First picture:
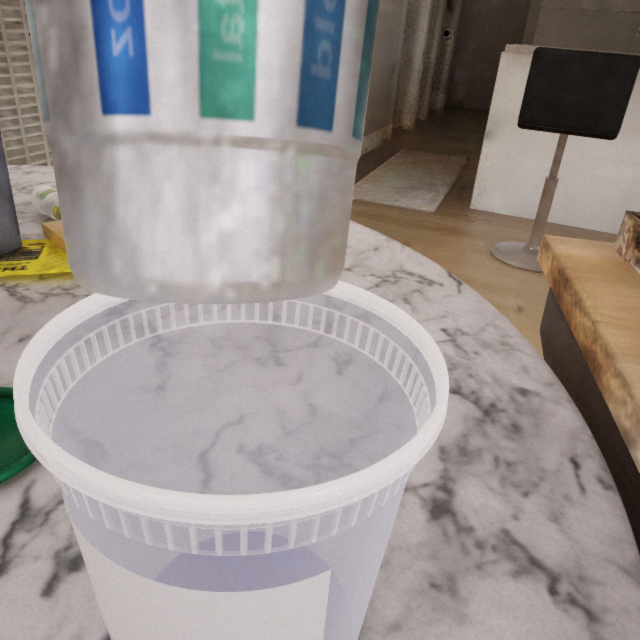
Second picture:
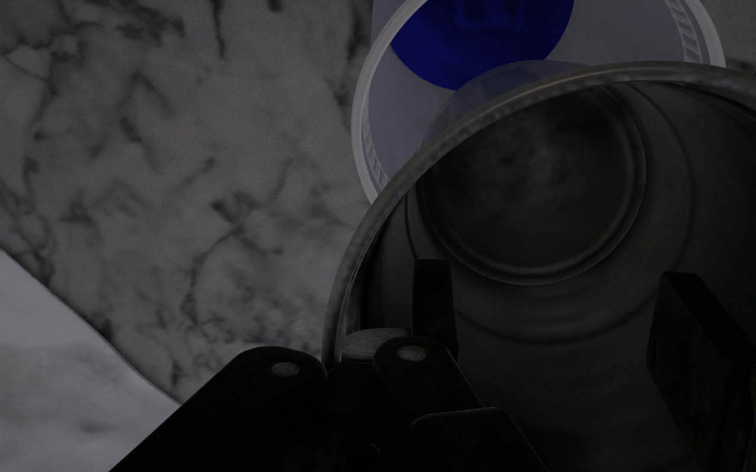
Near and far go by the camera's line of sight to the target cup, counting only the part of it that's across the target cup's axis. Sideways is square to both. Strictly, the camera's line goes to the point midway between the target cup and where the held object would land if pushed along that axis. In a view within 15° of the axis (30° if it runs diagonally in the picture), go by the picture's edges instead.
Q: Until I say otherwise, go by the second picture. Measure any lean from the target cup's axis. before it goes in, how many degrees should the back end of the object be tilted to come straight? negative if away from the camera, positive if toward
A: -15°

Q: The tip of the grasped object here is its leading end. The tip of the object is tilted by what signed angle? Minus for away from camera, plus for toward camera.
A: -15°

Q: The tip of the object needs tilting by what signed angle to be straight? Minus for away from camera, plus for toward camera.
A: +15°

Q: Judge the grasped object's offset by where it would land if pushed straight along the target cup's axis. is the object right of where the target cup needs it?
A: no
